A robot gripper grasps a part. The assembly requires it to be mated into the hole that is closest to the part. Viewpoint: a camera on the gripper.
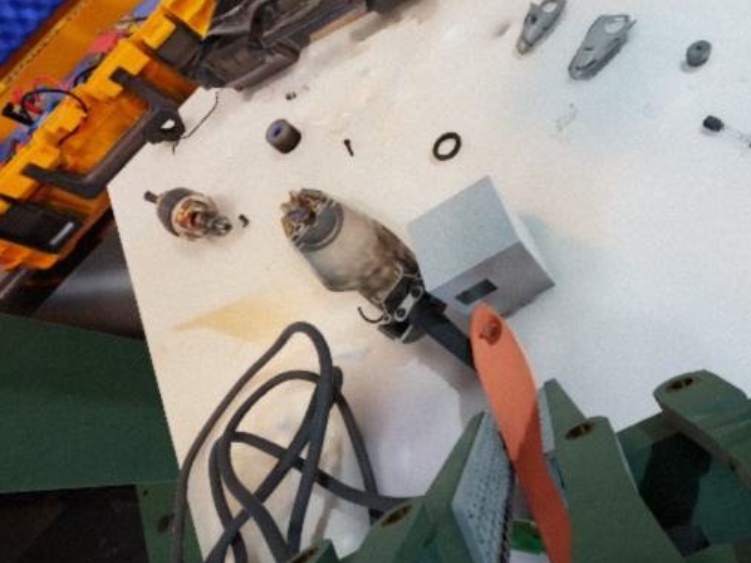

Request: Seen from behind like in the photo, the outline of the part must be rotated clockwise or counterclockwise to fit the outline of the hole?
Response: counterclockwise
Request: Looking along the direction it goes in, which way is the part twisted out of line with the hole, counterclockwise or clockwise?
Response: It's twisted 7.7° clockwise out of line.
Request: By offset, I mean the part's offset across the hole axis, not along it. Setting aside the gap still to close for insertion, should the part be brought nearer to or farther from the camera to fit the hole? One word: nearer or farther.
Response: nearer
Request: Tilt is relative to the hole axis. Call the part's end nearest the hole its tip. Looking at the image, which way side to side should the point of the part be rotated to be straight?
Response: Left
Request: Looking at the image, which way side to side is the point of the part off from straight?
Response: Right
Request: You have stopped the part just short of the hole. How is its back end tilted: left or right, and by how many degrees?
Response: Left, 2.4°
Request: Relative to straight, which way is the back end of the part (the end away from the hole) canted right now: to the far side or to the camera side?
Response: Camera side
